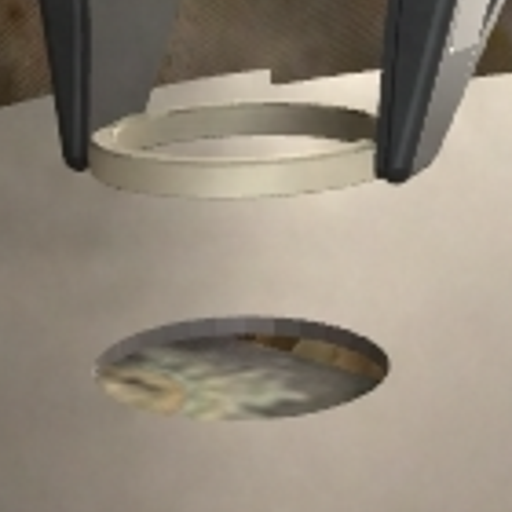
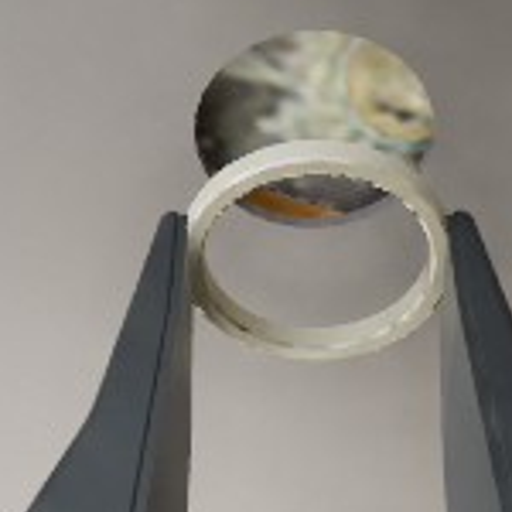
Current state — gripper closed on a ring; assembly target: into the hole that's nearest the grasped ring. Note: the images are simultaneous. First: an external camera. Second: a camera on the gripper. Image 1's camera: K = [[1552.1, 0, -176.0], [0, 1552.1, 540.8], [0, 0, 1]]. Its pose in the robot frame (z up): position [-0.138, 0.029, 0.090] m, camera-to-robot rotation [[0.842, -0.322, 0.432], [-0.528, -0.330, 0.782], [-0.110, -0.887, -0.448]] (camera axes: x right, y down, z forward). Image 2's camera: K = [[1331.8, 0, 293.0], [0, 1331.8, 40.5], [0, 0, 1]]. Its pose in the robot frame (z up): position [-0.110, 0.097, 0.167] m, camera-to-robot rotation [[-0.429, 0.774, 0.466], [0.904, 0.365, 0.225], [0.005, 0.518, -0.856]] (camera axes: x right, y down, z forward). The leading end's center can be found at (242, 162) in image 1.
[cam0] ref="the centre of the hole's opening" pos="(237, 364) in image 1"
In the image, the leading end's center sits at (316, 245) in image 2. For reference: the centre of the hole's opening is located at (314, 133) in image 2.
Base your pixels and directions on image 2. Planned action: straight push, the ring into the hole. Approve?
Yes. It's lined up and straight, so push it straight in.
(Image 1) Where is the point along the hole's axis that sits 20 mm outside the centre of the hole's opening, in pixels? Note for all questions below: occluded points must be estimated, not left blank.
(239, 178)
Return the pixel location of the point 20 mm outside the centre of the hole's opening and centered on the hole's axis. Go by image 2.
(317, 234)
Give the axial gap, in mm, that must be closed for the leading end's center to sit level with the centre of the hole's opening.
21.5 mm
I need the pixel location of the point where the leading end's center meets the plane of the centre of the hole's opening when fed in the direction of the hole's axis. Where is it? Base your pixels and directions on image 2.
(313, 135)
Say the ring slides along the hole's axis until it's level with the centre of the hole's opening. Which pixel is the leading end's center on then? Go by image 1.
(240, 363)
